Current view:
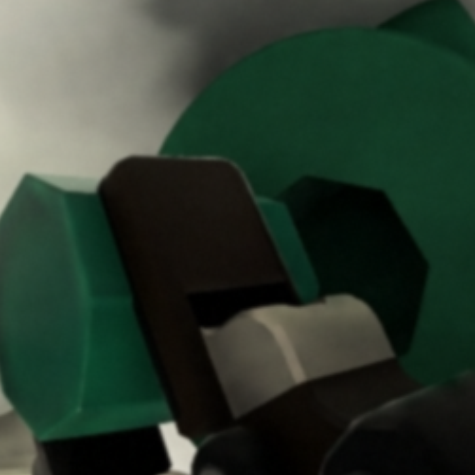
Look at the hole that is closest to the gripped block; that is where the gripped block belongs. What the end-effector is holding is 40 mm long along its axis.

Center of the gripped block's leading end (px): (238, 296)
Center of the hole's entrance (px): (323, 282)
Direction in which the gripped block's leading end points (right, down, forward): [0.83, 0.10, 0.55]
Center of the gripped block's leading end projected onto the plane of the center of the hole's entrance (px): (276, 290)
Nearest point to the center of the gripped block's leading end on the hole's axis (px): (289, 289)
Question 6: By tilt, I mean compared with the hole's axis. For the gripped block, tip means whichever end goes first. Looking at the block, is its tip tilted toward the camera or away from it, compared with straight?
toward
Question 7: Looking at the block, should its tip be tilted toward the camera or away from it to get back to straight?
away
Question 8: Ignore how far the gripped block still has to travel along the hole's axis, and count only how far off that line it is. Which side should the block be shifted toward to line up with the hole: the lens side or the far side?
the lens side
